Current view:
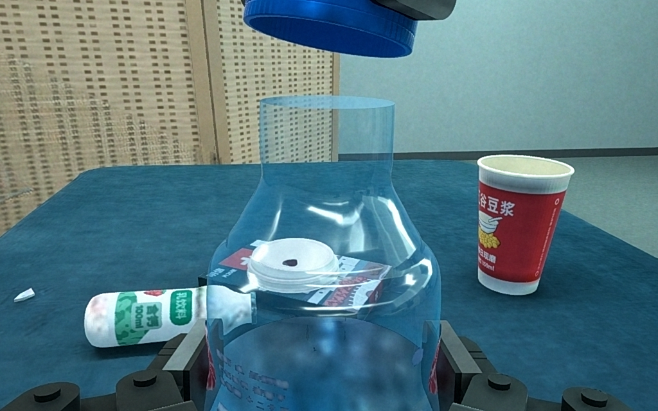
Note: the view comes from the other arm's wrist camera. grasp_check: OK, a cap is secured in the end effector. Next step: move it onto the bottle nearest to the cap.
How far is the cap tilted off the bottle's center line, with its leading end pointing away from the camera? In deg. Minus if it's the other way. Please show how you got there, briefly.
If it were straight, the cap would be seen about 91° from end-on
It's seen about 99° from end-on
Its upper end leans 99 - 91 = 8° farther from the camera, so its leading end points closer to the camera
So: -8
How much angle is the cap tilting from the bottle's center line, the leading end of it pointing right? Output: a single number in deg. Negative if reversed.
-9
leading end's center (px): [327, 39]
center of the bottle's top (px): [327, 100]
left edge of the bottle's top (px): [259, 99]
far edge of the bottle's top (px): [327, 94]
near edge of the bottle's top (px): [327, 108]
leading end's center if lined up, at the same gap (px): [328, 39]
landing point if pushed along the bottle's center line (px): [327, 100]
